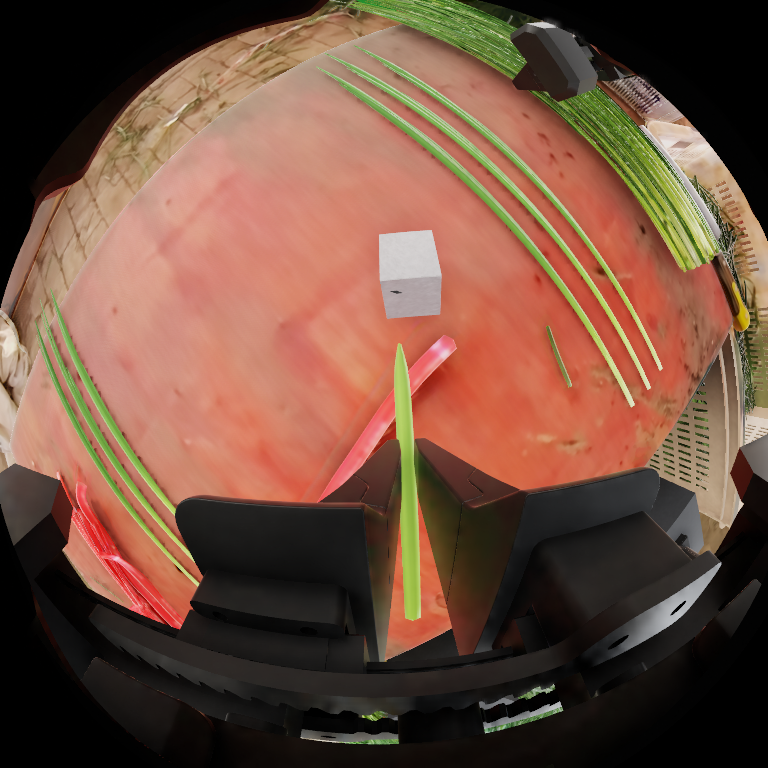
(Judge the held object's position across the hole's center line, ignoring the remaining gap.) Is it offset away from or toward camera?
Away
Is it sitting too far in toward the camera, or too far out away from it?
Too far out away from it
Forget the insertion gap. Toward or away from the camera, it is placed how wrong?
Too far away from the camera
